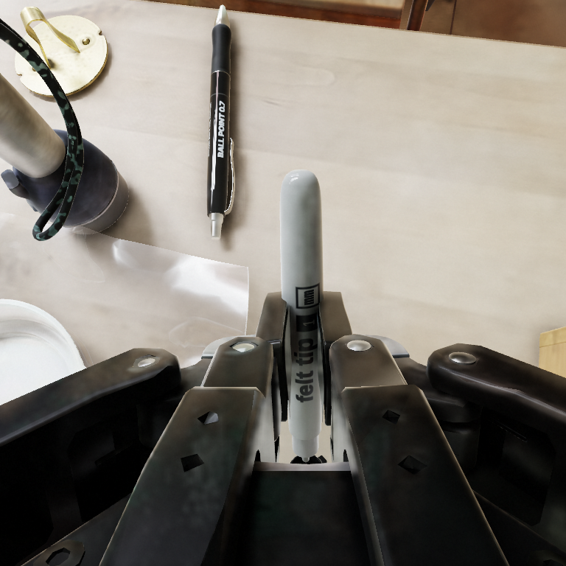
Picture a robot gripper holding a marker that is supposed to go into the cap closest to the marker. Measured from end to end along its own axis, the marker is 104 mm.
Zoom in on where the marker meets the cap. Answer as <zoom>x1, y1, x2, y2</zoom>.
<zoom>260, 370, 380, 490</zoom>
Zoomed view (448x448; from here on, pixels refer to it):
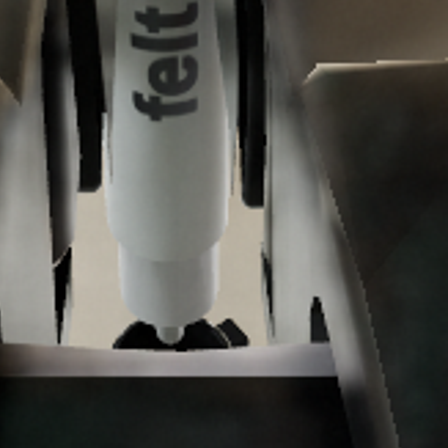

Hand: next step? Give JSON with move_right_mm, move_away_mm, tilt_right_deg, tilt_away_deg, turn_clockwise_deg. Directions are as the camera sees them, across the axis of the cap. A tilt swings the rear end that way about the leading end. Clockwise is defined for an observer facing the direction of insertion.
{"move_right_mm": 0.2, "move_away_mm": 0.0, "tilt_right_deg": 0, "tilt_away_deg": 0, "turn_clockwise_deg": 0}
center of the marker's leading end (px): [170, 338]
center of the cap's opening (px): [172, 360]
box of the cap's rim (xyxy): [116, 314, 228, 409]
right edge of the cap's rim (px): [228, 361]
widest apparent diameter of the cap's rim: 112 px
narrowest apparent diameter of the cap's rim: 96 px
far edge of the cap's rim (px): [171, 313]
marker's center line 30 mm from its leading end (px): [165, 107]
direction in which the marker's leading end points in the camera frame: [0.04, 0.87, 0.49]
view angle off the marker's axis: 38°
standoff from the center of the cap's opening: 3 mm
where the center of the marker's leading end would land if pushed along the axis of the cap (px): [170, 360]
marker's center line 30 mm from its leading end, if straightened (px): [168, 107]
